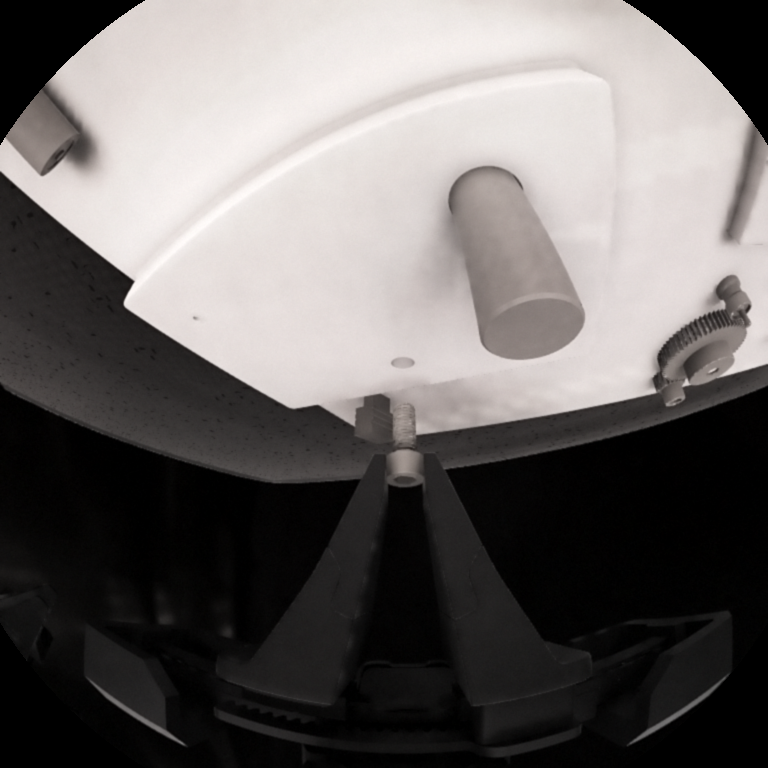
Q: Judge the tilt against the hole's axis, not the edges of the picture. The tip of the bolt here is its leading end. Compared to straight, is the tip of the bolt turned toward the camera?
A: No
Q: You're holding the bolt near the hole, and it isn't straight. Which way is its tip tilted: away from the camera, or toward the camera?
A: away
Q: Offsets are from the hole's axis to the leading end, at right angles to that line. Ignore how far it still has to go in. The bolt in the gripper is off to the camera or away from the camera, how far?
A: Away from the camera, 2.2 mm.
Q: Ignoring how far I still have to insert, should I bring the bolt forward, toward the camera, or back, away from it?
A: I should bring it forward.
